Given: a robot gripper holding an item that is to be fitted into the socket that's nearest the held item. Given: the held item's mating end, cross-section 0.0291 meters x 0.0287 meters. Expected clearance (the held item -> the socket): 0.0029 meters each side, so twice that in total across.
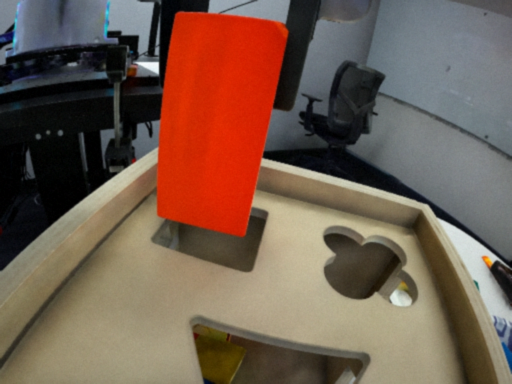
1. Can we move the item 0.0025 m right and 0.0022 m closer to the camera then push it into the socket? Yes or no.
No. Swing the item's back end 5° closer to the camera, pivoting on its bottom. Turn it 5° clockwise, as seen from its back end. Then make that move, and push it straight in.
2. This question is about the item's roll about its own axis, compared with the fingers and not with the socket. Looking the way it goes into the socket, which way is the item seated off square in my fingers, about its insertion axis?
Counterclockwise
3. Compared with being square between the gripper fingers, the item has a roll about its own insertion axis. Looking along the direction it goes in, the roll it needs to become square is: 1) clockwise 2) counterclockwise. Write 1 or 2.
1
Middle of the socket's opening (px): (215, 225)
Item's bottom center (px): (210, 206)
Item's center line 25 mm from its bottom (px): (219, 137)
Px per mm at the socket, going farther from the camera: 1.7
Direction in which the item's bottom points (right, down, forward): [-0.18, 0.88, 0.43]
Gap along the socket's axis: 0.0065 m
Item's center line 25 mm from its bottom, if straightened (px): (217, 139)
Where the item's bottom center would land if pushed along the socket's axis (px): (208, 220)
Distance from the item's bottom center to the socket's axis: 0.0033 m
